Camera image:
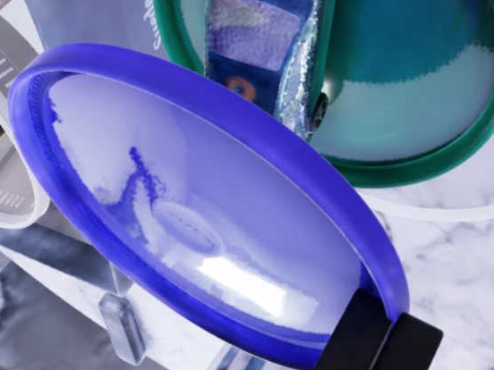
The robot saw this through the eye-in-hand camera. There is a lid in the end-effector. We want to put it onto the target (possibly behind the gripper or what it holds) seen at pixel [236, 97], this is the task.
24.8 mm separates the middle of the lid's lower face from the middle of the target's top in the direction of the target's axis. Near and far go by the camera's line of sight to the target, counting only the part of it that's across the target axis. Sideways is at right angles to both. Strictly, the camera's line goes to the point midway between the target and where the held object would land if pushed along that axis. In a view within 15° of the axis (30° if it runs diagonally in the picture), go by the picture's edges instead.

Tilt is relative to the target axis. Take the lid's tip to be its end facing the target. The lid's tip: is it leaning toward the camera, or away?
toward

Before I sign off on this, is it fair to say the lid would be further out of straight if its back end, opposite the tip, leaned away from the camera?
Yes

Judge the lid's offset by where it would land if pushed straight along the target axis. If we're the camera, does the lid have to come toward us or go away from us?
toward us
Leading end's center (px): [198, 211]
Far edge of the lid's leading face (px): [153, 264]
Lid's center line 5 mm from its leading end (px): [184, 230]
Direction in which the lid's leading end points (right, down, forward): [0.56, -0.69, 0.46]
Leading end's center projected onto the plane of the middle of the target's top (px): [254, 134]
